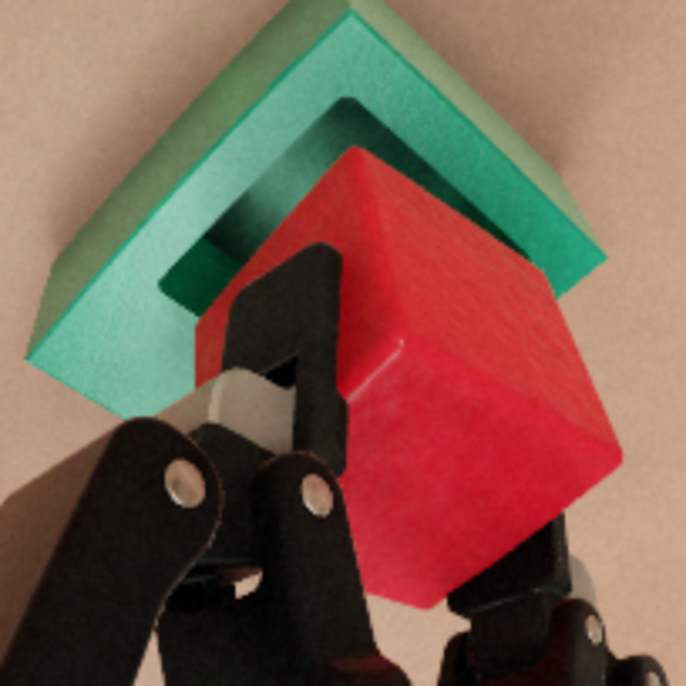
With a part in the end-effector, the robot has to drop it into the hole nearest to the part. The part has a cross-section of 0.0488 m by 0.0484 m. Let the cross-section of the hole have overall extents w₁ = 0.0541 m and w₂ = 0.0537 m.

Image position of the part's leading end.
(370, 295)

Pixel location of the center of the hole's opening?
(348, 273)

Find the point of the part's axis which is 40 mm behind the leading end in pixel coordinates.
(405, 456)

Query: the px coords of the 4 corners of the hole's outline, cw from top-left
(346, 90), (537, 262), (351, 417), (153, 286)

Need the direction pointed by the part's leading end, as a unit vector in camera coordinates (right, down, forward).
[-0.21, -0.68, 0.70]

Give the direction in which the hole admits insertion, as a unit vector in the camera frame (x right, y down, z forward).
[-0.20, -0.63, 0.75]

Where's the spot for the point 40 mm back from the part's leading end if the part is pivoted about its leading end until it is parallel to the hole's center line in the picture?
(400, 445)

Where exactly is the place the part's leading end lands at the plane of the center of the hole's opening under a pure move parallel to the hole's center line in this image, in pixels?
(365, 271)

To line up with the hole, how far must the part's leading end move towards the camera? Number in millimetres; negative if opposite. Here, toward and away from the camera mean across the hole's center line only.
0.4

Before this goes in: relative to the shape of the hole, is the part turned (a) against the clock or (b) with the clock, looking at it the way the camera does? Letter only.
a

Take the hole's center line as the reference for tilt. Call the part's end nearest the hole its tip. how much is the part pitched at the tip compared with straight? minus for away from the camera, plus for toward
+4°

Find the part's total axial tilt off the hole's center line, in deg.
4°
